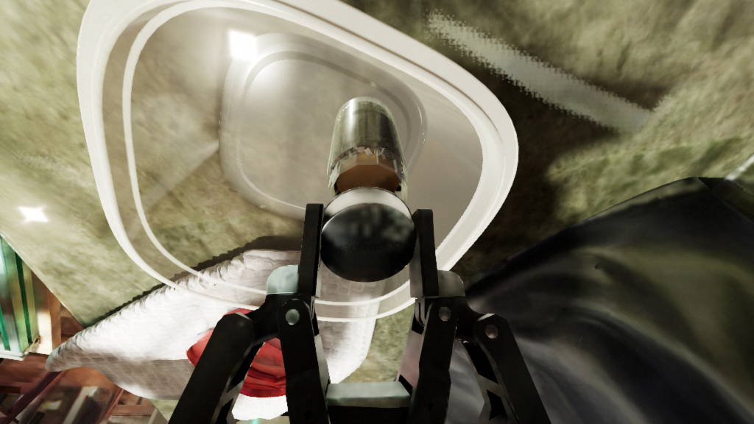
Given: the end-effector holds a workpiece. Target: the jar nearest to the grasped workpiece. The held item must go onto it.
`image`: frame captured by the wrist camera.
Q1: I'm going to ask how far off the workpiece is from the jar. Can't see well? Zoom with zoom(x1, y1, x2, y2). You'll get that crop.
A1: zoom(270, 110, 460, 300)
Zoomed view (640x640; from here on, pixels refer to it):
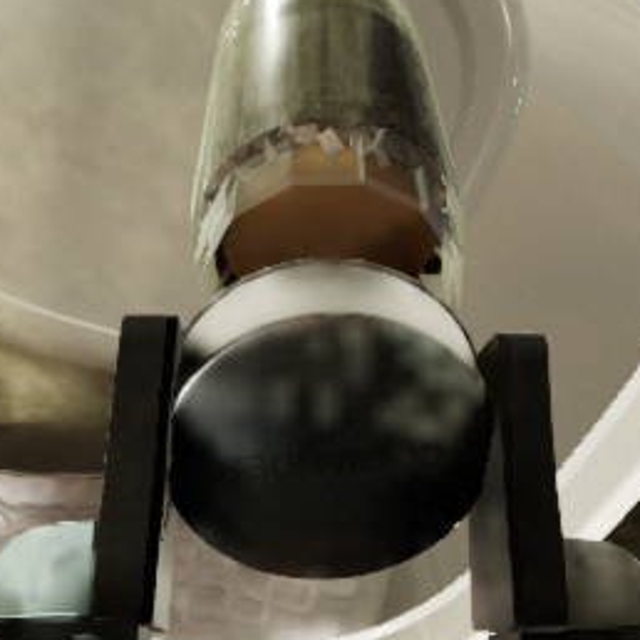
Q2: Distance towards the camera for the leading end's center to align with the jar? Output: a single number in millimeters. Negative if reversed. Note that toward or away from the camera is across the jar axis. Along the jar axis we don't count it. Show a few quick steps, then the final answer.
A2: Leading end at (324, 397), jar at (330, 291)
Gap along the axis ≈ 7.9 mm
Pushed straight on, it lands at (323, 361)
Its miss has a component of 69.5 px further from the camera
Scale that way ≈ 5.4 px/mm
Offset = 69.5 / 5.4 = 12.9 mm
Final answer: 12.9
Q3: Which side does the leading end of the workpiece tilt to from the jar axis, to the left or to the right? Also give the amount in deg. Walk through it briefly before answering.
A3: Leading end at (324, 397)
10 mm back along its center line: (327, 439)
If it were straight, that would be at (326, 448)
The difference has a component of 2.0 px to the right
At about 7.51 px/mm, that's 2.0 / 7.51 = 0.3 mm
Its rear end leans asin(0.3 / 10) = 2° that way, so its leading end points to the left
Final answer: left, 2°
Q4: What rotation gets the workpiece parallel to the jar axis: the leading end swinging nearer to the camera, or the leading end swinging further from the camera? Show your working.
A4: Leading end at (324, 397)
10 mm back along its center line: (327, 439)
If it were straight, that would be at (326, 448)
The difference has a component of 8.3 px nearer to the camera
At about 5.24 px/mm, that's 8.3 / 5.24 = 1.6 mm
Its rear end leans asin(1.6 / 10) = 9° that way, so its leading end points further from the camera
Final answer: nearer
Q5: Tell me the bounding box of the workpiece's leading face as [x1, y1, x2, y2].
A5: [165, 255, 480, 517]
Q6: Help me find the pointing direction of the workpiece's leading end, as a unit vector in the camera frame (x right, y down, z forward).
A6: [-0.08, -0.51, 0.86]
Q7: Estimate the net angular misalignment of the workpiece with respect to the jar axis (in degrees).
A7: 9°
